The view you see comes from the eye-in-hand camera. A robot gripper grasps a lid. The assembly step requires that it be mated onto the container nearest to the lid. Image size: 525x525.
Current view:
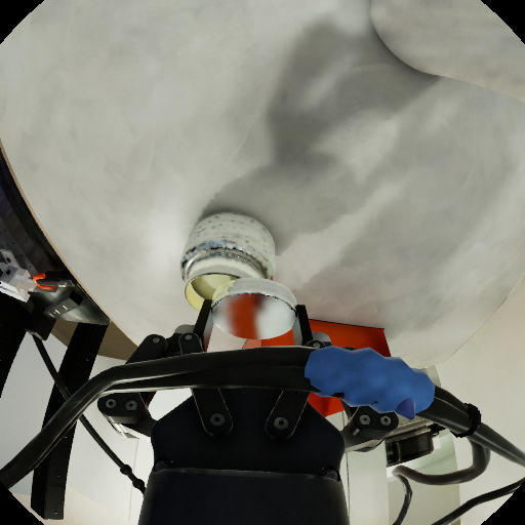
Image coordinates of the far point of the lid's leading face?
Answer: (250, 326)
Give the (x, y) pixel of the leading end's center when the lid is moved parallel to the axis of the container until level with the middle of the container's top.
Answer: (254, 303)
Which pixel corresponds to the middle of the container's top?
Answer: (222, 300)
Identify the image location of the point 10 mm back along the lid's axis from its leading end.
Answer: (253, 316)
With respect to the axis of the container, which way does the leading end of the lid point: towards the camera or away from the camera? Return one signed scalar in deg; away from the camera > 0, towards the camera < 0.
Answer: 0
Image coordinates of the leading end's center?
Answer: (254, 305)
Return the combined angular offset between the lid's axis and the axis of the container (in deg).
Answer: 1
